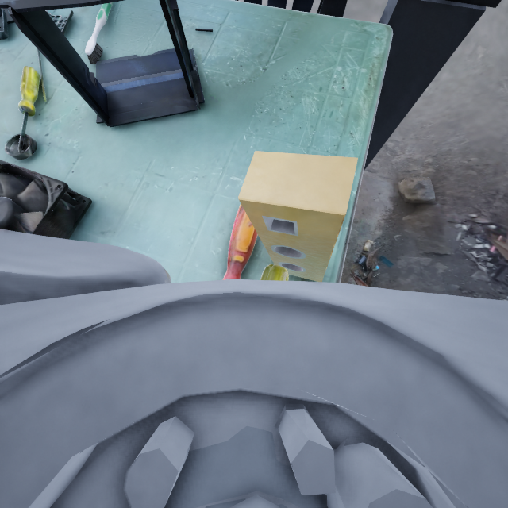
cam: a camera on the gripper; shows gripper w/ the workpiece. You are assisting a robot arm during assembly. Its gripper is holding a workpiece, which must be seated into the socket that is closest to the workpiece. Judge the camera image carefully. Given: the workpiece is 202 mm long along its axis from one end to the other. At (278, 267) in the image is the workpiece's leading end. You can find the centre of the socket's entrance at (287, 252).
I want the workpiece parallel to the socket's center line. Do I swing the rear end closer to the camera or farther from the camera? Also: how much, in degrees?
3 degrees farther
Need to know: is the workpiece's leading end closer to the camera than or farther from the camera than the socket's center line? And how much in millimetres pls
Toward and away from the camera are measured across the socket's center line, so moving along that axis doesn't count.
Hard to tell from this view: probably between 8.0 mm closer and 3.0 mm farther. I'd look again from closer, or from another side.
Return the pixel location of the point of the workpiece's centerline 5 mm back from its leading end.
(276, 274)
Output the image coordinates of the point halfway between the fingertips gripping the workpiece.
(243, 378)
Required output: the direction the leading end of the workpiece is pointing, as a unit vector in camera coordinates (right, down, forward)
[0.31, -0.91, 0.28]
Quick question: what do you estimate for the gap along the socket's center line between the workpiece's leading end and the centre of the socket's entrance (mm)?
14.4
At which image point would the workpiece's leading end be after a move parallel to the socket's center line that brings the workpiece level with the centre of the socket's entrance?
(283, 249)
